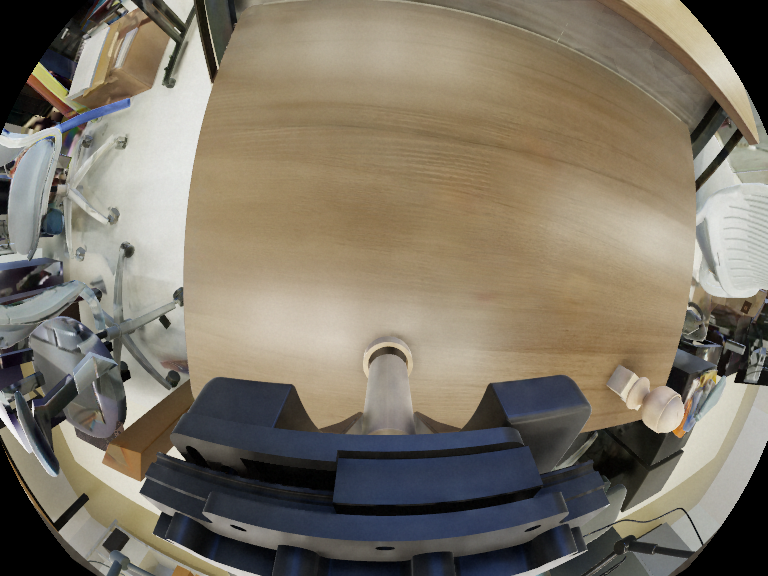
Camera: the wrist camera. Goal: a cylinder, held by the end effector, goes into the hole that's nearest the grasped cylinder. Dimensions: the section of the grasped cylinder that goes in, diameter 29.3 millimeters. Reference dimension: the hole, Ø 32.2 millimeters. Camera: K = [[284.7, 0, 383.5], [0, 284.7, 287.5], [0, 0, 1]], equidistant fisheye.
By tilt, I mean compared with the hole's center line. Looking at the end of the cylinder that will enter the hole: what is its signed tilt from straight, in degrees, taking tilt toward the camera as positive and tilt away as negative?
2°

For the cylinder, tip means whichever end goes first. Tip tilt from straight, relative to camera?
2° toward the camera.
